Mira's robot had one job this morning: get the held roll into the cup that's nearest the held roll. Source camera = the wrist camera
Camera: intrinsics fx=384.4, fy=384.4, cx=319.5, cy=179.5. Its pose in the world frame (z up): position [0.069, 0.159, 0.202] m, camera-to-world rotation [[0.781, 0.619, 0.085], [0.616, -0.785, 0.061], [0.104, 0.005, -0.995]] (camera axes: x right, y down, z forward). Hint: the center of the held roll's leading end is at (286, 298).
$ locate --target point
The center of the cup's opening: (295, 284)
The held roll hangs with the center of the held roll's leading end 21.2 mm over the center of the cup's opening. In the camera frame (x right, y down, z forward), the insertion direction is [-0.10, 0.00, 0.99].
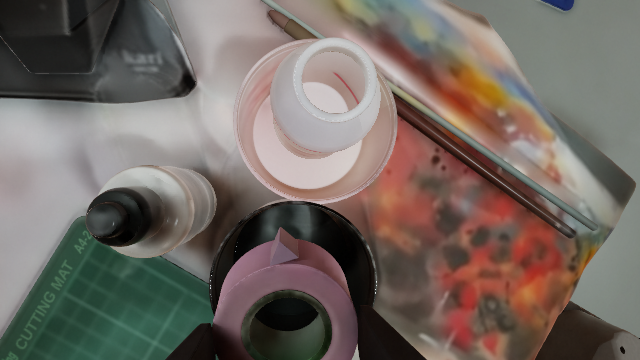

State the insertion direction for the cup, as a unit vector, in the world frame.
[0.00, 0.00, -1.00]

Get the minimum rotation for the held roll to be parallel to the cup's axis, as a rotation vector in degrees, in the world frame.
[-10, -6, 0]

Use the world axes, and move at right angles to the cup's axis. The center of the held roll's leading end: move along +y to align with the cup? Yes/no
Yes

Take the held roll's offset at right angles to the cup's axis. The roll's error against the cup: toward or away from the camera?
Toward

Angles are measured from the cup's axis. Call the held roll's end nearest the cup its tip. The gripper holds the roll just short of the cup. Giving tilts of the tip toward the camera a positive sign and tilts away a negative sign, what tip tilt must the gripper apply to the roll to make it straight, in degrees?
-11°

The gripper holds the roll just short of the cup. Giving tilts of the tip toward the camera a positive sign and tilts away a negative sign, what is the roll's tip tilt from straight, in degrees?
+11°

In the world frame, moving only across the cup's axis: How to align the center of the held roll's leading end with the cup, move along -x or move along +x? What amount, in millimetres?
+x, 3.8 mm
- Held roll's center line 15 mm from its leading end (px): (286, 324)
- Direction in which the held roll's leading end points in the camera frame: [-0.09, -0.20, 0.98]
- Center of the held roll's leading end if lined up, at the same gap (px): (297, 302)
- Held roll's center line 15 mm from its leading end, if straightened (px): (286, 315)
